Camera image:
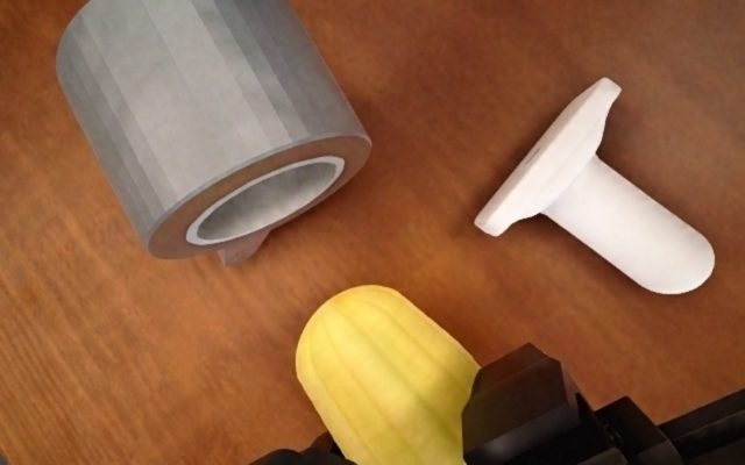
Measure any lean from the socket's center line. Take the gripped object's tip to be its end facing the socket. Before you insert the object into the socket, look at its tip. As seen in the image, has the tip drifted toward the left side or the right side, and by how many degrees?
The left side, 10 degrees
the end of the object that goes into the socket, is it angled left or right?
left
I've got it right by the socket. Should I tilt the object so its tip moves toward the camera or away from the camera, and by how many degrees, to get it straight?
Tip away from the camera, 3°
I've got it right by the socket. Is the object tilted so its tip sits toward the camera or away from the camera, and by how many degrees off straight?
Tip toward the camera, 3°
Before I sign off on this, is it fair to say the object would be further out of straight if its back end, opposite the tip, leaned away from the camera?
Yes
